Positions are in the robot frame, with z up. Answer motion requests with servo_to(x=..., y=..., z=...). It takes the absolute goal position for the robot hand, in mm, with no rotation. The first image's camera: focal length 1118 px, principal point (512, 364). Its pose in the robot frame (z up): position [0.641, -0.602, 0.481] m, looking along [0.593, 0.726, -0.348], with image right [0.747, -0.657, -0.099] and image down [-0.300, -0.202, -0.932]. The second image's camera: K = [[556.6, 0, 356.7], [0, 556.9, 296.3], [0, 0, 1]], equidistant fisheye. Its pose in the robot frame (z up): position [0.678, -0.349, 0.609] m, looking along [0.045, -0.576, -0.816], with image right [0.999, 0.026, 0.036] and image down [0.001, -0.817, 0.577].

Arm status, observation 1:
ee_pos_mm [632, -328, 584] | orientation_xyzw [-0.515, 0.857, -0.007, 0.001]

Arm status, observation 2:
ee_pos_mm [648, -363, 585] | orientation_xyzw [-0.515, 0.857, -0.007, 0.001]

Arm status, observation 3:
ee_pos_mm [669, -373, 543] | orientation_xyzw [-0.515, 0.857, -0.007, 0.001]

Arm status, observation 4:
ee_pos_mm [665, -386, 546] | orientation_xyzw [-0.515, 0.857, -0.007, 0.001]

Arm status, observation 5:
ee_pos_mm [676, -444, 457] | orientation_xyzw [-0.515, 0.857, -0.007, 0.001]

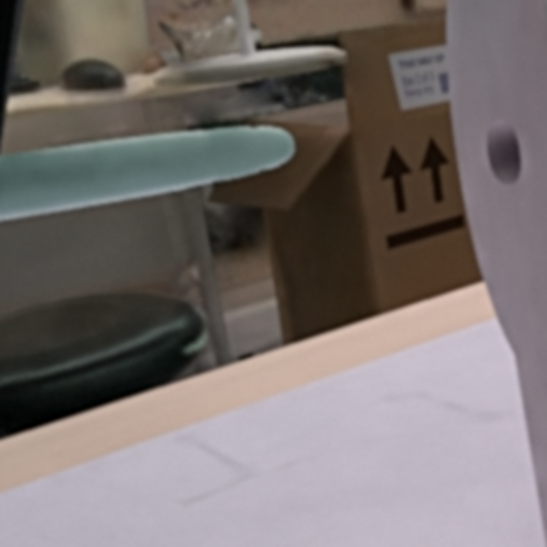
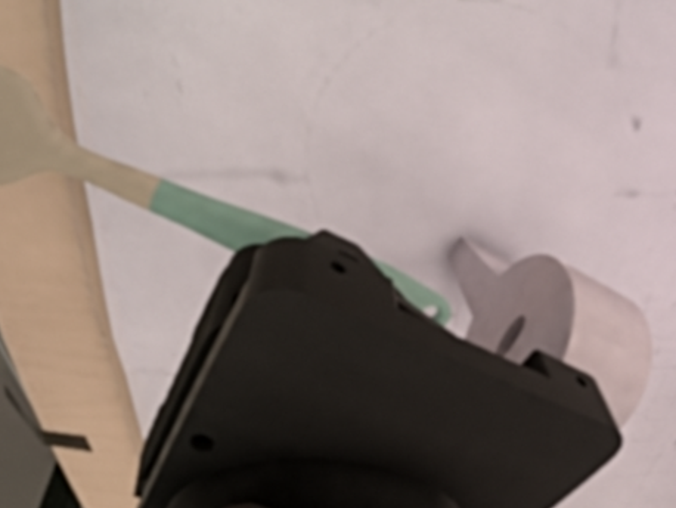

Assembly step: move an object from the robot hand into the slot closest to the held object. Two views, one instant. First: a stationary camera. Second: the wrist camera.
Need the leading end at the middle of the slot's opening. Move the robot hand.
servo_to(x=703, y=-457, z=452)
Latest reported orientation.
[-0.515, 0.857, -0.007, 0.001]
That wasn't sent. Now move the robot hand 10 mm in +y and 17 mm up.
servo_to(x=676, y=-434, z=474)
